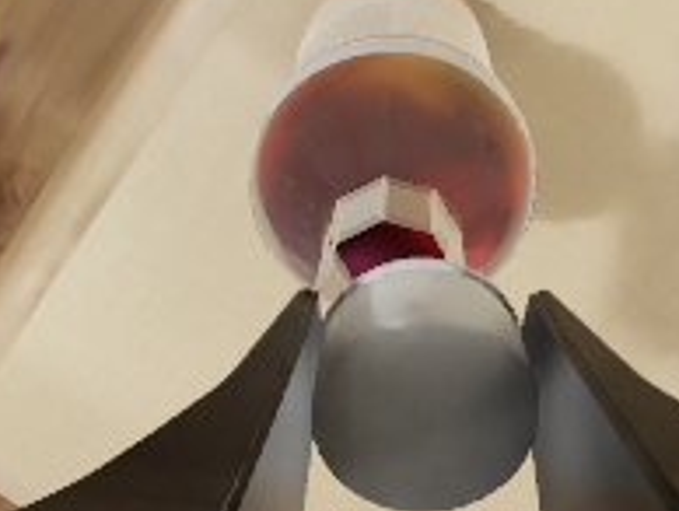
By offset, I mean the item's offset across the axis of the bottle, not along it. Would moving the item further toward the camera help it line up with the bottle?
Yes

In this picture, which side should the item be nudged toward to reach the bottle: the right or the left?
It should be nudged toward the left.

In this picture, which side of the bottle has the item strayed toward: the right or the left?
It has strayed toward the right.

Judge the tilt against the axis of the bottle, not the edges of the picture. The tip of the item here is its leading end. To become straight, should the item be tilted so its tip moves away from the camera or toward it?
It should be tilted so its tip moves toward the camera.

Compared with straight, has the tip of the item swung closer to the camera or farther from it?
farther
